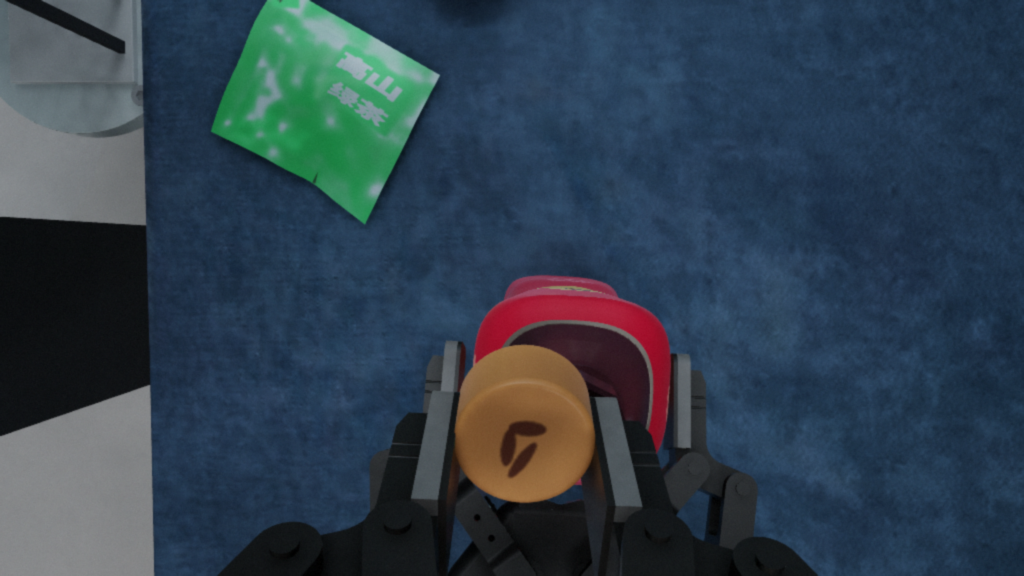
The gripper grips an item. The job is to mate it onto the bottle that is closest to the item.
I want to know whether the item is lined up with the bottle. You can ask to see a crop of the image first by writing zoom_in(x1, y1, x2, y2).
zoom_in(330, 200, 690, 560)
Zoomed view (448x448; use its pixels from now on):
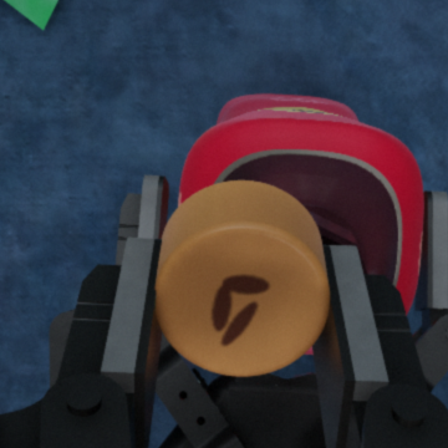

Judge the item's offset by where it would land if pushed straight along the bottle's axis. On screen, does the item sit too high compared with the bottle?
Yes

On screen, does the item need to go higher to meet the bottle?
No

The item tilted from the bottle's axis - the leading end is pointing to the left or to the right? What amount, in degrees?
Left, 2°

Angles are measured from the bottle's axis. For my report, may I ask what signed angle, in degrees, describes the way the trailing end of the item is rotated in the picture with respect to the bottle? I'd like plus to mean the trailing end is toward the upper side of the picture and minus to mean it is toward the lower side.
-16°

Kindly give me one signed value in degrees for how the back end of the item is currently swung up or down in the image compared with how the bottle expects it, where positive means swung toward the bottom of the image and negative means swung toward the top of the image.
+16°
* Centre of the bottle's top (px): (309, 285)
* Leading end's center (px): (241, 254)
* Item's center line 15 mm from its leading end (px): (241, 295)

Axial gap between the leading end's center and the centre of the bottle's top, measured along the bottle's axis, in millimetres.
Can't tell exactly from nearly end-on: roughly 0 to 17 mm. A side view would settle it.
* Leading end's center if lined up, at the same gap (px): (312, 300)
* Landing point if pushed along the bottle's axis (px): (242, 242)
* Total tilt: 16°
